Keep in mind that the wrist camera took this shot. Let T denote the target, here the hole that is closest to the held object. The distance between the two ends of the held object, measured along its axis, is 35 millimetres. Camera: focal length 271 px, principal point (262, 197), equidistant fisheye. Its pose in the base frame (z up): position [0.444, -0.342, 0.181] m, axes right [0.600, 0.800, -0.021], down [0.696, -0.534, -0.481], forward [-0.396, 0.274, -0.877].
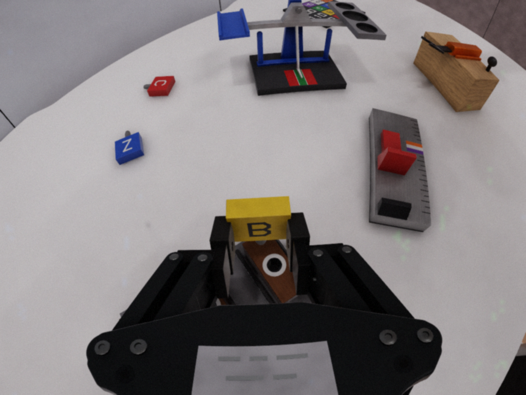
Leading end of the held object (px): (260, 241)
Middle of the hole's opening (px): (274, 265)
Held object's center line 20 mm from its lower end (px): (259, 223)
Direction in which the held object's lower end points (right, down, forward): [0.03, 0.54, 0.84]
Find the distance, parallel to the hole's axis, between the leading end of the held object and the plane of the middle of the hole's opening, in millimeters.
Can't tell exactly from nearly end-on: roughly 17 to 34 mm. A side view would settle it.
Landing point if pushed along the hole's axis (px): (262, 254)
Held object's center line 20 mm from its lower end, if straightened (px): (259, 226)
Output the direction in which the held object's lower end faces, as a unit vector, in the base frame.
[0.06, -0.03, -1.00]
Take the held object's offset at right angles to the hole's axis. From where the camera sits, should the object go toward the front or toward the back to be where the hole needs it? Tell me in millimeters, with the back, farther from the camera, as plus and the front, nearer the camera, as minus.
-6.5 mm
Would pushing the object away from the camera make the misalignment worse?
Yes
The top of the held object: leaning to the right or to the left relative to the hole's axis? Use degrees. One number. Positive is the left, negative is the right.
0
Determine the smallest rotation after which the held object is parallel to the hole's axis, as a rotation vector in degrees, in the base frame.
[2, 3, 0]
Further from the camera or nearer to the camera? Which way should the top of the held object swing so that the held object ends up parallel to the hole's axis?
Nearer
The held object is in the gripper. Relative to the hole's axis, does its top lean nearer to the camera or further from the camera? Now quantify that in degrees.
Further, 4°
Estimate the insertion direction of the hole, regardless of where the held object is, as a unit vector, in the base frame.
[0.00, 0.00, -1.00]
